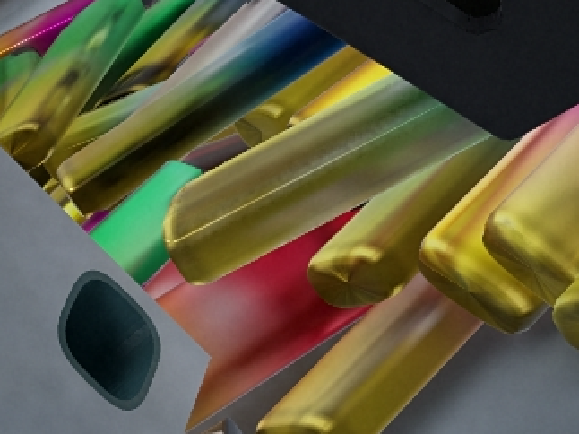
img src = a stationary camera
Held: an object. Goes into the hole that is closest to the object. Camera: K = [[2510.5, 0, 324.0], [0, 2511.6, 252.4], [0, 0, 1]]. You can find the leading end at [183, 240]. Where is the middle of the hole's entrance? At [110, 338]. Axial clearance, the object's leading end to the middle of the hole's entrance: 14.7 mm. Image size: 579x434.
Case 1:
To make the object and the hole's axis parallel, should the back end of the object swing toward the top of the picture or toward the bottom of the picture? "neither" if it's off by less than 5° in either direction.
Up
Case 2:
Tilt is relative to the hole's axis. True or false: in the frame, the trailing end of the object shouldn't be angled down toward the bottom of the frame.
True
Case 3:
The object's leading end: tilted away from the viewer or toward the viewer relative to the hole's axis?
Toward
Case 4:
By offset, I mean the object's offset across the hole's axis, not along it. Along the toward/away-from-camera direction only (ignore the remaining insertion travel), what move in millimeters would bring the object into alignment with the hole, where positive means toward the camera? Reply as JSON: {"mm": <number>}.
{"mm": 5.1}
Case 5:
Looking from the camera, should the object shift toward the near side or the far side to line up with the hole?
Near side
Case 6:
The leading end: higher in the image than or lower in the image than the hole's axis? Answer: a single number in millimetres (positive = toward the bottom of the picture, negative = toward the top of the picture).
-3.6
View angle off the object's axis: 72°
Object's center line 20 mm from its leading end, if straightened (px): [293, 146]
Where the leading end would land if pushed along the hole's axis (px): [105, 307]
